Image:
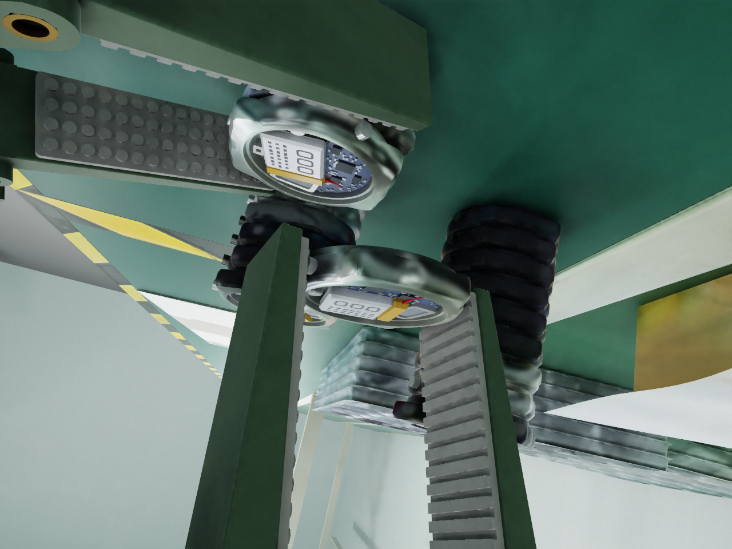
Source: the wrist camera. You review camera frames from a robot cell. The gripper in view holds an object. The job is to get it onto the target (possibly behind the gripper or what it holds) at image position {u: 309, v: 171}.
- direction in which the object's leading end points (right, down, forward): [0.12, -0.94, 0.31]
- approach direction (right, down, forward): [0.22, -0.93, 0.31]

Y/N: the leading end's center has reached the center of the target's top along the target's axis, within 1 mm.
no
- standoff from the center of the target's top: 0.0248 m
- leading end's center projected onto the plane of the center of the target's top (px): [396, 192]
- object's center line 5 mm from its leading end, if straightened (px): [374, 291]

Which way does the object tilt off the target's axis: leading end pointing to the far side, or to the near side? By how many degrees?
far side, 1°

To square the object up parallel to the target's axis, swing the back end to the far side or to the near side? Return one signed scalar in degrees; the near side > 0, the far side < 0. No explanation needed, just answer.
-1

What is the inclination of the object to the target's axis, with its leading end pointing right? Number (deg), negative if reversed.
-5
